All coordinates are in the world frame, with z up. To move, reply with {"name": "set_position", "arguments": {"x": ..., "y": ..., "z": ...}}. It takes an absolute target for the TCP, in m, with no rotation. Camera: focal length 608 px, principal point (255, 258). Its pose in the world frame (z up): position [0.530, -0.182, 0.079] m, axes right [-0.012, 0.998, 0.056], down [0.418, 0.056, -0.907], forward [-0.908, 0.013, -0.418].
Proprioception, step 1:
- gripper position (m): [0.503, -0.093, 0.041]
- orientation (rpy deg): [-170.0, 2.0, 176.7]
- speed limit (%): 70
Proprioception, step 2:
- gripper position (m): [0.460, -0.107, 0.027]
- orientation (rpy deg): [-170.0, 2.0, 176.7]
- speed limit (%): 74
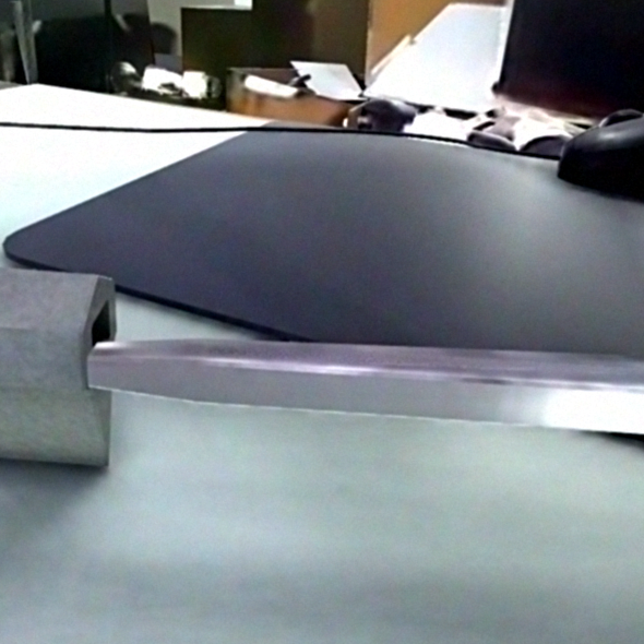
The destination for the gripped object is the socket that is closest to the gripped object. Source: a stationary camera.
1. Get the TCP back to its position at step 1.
{"name": "set_position", "arguments": {"x": 0.503, "y": -0.093, "z": 0.041}}
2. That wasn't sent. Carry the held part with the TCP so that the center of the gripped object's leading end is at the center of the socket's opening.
{"name": "set_position", "arguments": {"x": 0.452, "y": -0.108, "z": 0.028}}
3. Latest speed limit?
74%
